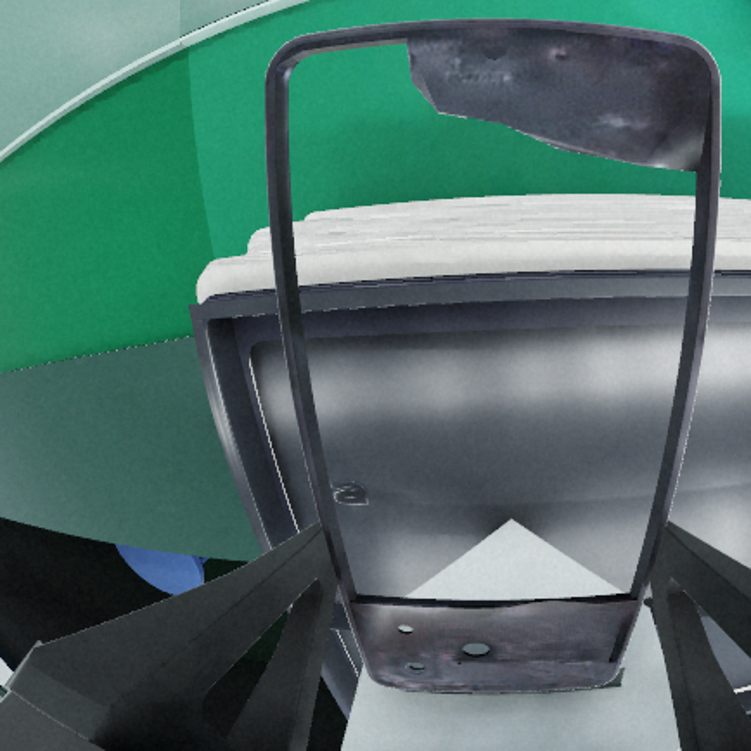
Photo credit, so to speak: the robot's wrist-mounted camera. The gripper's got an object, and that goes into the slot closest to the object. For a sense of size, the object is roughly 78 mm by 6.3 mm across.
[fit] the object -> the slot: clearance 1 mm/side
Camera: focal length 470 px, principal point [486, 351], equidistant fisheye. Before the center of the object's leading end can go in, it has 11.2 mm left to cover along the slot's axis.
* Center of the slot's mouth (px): [513, 684]
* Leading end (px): [492, 686]
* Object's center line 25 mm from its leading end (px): [493, 646]
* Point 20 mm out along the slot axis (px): [511, 655]
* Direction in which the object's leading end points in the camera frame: [0.01, 0.94, 0.35]
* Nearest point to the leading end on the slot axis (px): [512, 669]
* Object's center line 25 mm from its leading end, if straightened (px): [488, 644]
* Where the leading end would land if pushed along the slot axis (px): [494, 701]
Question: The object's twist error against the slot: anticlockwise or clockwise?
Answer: The twist error is anticlockwise.
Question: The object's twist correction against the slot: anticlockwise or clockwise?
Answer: The twist correction is clockwise.
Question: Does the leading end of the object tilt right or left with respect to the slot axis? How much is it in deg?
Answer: 3.0 degrees left
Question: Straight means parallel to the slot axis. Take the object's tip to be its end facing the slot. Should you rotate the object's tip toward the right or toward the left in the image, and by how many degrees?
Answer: Toward the right, 3.0°
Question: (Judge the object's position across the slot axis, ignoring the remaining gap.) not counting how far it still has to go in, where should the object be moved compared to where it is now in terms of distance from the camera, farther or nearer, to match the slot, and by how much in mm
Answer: farther, 6.4 mm
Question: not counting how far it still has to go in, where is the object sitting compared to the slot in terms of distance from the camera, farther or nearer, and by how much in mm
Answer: nearer, 6.4 mm
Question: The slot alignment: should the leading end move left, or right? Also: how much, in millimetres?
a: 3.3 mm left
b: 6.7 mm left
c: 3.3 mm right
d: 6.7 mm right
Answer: d
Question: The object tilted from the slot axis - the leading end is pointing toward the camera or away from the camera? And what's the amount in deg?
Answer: 1.1 degrees away
